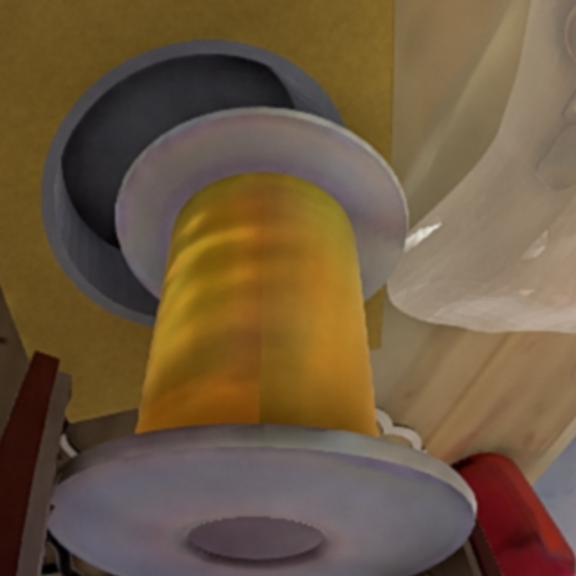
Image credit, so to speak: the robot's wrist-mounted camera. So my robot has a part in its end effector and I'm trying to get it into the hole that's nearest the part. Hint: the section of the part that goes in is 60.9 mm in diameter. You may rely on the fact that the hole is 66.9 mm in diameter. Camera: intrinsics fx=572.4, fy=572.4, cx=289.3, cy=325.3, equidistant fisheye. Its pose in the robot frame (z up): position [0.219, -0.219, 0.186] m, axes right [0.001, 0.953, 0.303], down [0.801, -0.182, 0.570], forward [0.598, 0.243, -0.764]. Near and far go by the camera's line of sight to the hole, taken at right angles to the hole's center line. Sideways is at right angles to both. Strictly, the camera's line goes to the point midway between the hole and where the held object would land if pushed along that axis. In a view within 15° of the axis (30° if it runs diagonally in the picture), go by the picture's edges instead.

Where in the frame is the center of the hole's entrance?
(203, 198)

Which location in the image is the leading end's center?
(261, 232)

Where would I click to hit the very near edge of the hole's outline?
(133, 70)

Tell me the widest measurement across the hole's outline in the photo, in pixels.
293 px

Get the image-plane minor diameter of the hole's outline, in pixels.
259 px

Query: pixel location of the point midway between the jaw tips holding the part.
(247, 483)

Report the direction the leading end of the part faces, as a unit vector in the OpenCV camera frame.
[-0.01, -0.76, 0.65]

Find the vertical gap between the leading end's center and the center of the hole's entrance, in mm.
15.4 mm

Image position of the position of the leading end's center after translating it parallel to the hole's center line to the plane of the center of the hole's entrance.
(243, 203)

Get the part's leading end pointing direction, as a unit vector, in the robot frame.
[-0.23, 0.29, -0.93]

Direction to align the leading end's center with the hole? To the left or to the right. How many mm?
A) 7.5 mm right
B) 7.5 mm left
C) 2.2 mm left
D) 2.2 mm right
B

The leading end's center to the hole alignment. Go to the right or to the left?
left

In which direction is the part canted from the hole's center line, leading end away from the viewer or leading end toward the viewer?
toward

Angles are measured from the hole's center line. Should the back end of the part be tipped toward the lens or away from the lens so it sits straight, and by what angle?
Toward the lens, 6.1°

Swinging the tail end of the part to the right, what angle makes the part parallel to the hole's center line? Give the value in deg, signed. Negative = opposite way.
+20.7

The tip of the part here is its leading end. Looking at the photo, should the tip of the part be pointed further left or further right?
It should be pointed further left.

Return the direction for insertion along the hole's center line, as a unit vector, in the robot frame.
[0.00, 0.00, -1.00]

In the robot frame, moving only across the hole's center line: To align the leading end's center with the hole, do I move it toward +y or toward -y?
-y

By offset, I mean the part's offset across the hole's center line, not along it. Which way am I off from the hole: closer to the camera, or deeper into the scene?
Deeper into the scene.

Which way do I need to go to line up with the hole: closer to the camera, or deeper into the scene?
Closer to the camera.

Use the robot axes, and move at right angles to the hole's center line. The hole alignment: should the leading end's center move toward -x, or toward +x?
-x
